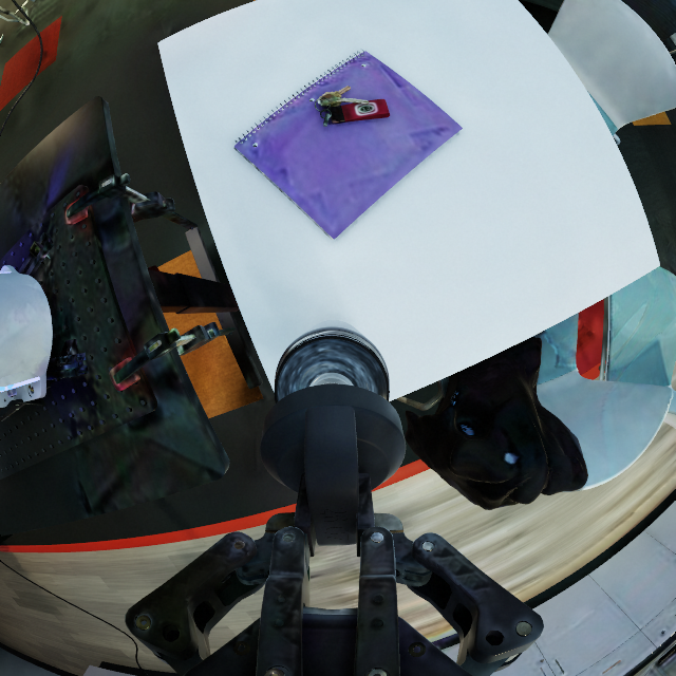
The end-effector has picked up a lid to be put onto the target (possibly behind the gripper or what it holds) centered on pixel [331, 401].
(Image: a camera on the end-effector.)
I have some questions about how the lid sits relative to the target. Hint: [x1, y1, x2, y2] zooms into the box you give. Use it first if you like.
[200, 300, 470, 570]
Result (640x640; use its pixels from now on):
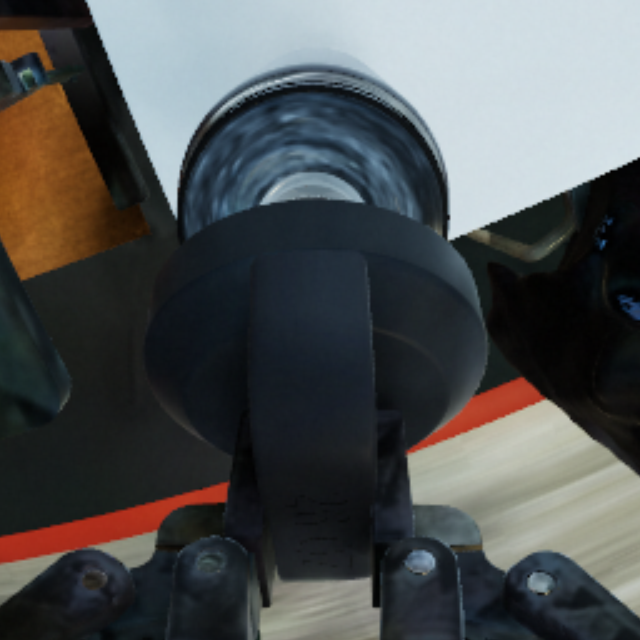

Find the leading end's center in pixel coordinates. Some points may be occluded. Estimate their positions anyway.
(314, 322)

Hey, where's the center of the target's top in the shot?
(312, 240)

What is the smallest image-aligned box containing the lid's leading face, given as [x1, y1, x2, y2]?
[150, 197, 477, 415]

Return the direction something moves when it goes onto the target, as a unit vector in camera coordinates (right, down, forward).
[-0.01, -0.08, 1.00]

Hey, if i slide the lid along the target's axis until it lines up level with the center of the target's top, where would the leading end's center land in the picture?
(315, 289)

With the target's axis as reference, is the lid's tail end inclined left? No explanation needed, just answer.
No

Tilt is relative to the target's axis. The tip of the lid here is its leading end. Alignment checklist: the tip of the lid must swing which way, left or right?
right

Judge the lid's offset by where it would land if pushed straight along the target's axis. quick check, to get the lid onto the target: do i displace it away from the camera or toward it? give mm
toward the camera, 13.2 mm

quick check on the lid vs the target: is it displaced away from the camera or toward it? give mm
away from the camera, 13.2 mm

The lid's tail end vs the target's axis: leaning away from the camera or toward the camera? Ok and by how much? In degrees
Away, 27 deg

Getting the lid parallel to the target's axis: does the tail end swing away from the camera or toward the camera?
Toward
